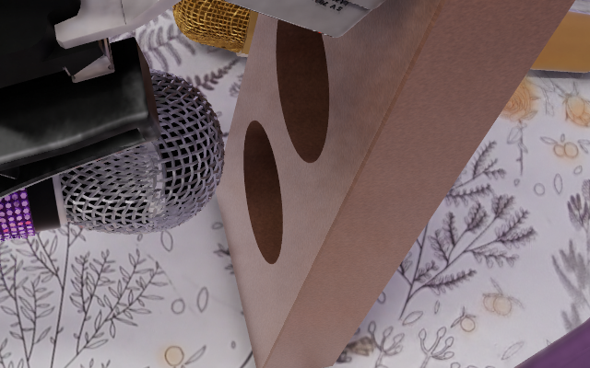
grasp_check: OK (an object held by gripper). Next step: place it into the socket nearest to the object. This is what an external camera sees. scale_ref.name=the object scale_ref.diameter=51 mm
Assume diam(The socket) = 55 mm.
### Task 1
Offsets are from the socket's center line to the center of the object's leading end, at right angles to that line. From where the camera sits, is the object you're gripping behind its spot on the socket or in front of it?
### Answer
Behind

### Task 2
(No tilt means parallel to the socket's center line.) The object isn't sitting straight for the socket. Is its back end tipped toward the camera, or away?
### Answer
Away

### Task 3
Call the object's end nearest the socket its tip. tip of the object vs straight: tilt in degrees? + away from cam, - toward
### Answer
-4°

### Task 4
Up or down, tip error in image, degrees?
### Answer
Up 2°

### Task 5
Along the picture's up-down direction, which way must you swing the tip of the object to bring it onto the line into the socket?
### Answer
Downward

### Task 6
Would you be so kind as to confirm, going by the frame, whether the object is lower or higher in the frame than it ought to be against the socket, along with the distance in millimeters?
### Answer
Lower, 17.3 mm
